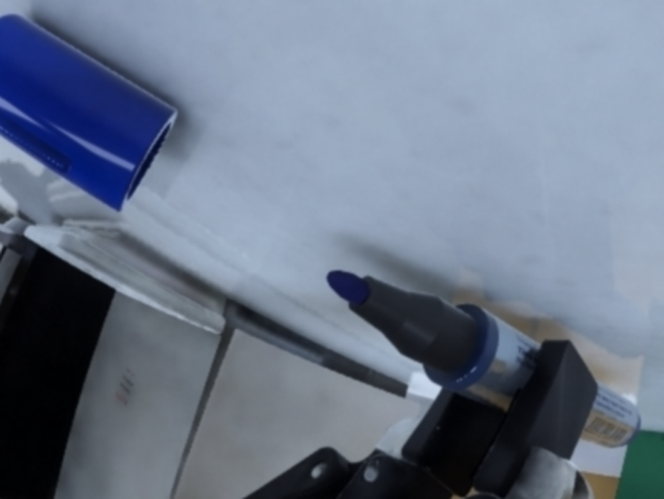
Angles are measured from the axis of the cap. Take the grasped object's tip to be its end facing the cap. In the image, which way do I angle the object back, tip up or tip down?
Tip down
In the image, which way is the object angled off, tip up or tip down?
Tip up
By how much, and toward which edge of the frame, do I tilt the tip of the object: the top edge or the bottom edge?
2° toward the bottom edge
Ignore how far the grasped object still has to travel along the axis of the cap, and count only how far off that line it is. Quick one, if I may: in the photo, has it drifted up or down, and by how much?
Down, 1.7 mm
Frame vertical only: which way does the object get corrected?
Toward the top
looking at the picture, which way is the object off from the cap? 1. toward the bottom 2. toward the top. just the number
1
